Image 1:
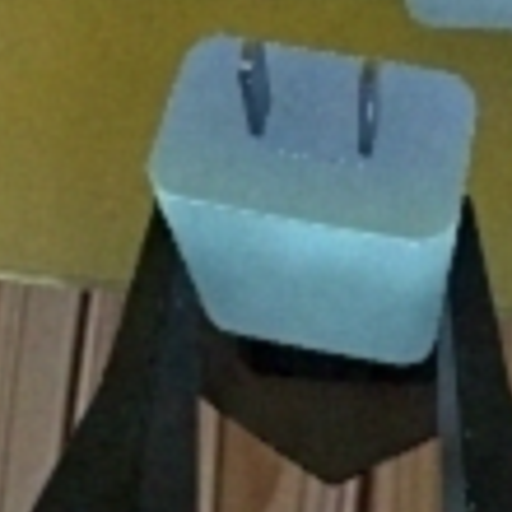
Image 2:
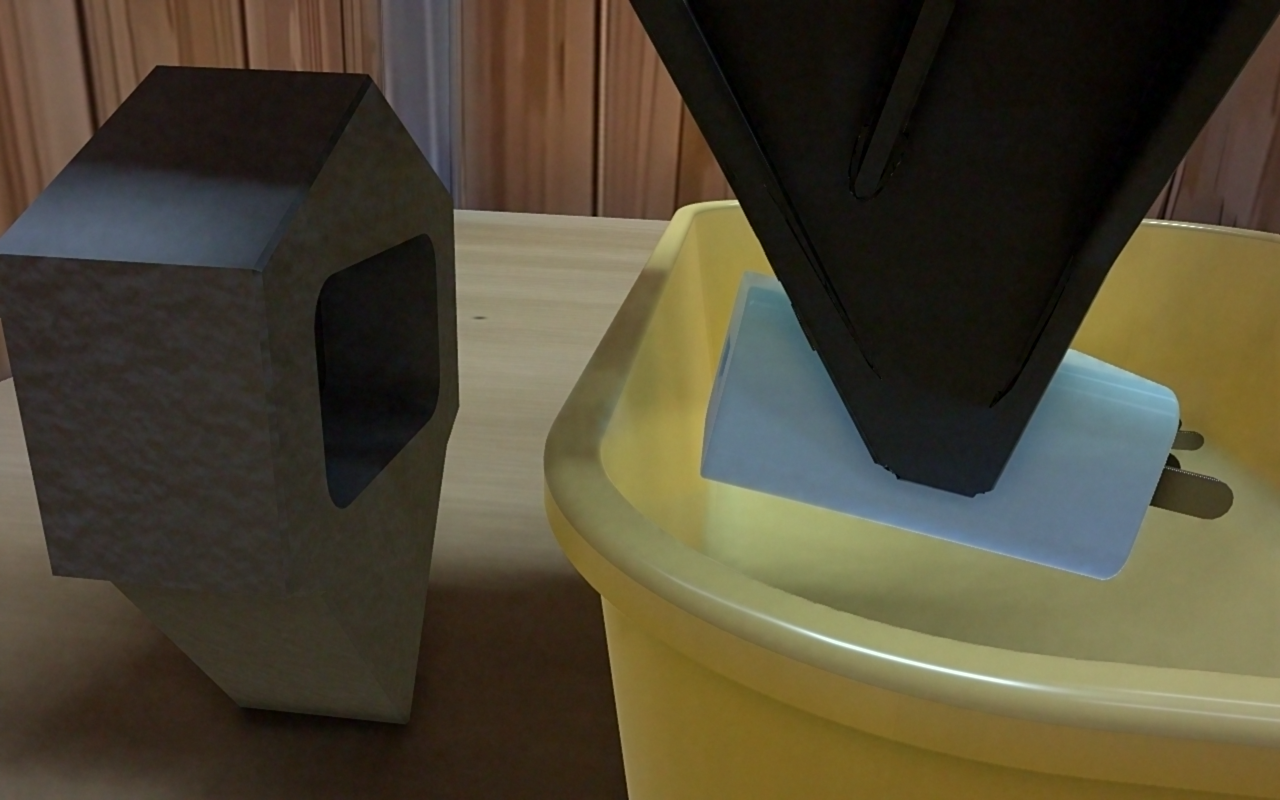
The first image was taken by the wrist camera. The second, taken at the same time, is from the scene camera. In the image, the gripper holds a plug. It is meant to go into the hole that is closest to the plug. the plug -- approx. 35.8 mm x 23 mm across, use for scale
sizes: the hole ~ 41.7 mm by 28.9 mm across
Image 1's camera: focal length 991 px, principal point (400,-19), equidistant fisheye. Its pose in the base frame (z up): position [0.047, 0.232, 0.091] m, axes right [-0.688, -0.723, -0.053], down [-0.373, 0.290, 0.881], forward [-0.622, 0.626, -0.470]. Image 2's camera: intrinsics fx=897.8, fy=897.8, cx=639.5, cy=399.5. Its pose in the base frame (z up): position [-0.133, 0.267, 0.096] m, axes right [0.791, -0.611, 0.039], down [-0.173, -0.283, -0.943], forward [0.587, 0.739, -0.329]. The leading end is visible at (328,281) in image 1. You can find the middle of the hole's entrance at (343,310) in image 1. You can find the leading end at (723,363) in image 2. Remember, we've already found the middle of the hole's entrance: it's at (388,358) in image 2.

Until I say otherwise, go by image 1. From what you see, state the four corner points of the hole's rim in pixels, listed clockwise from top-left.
(247,234), (450,246), (444,386), (233,372)

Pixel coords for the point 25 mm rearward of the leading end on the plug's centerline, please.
(321,215)

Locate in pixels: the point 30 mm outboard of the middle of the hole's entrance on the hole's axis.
(334,283)

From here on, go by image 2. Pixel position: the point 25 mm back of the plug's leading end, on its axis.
(913,410)

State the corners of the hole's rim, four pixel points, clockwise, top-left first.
(310,284), (434,227), (441,407), (330,525)

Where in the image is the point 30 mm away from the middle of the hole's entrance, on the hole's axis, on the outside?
(609,373)

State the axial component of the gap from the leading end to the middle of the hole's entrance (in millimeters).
44.7

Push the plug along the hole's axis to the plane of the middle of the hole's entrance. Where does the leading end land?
(387,340)

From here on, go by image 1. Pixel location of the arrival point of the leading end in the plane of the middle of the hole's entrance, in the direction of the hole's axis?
(343,322)

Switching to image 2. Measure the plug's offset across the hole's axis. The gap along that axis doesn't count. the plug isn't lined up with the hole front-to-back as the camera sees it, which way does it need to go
back, away from the camera

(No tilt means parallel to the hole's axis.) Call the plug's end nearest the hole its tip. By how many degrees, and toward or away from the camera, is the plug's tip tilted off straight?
2 degrees, toward the camera.

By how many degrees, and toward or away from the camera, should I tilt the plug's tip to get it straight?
2 degrees, away from the camera.

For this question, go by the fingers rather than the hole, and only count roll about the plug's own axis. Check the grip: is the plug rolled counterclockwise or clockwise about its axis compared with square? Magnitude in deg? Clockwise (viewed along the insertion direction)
10° clockwise

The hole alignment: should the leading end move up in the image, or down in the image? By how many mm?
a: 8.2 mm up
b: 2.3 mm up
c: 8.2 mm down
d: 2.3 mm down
d

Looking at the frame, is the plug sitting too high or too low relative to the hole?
Too high

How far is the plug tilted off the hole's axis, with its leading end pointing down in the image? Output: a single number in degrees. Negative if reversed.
-10

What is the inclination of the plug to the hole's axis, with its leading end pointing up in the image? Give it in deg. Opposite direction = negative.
10

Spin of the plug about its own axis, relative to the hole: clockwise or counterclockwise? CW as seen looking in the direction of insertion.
Clockwise

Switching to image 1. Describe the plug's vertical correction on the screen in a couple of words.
Move it up

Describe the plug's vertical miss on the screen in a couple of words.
Too far down
